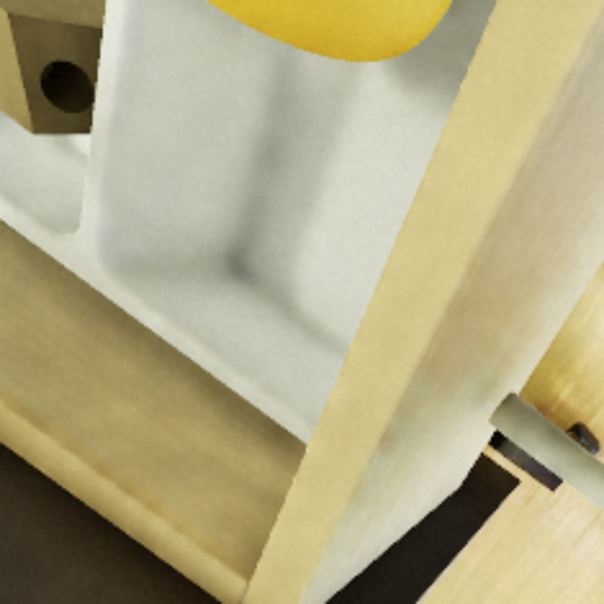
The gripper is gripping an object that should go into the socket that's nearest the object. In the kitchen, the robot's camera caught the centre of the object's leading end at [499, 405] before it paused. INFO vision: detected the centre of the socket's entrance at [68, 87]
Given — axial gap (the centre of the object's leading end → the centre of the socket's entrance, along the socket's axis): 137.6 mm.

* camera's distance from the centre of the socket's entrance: 20.5 cm
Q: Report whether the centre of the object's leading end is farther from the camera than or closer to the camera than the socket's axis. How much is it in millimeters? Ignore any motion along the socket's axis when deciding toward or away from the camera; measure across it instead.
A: 1.8 mm farther
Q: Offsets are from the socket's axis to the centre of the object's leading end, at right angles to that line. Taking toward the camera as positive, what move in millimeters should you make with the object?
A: 1.8 mm
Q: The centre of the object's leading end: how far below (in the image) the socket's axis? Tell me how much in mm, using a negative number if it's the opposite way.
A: -4.5
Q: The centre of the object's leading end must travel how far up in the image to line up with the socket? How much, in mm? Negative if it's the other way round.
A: -4.5
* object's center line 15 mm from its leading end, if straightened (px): [542, 440]
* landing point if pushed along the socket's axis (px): [85, 79]
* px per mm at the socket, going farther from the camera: 4.9
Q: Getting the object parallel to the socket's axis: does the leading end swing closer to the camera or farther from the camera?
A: farther
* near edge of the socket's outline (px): [43, 69]
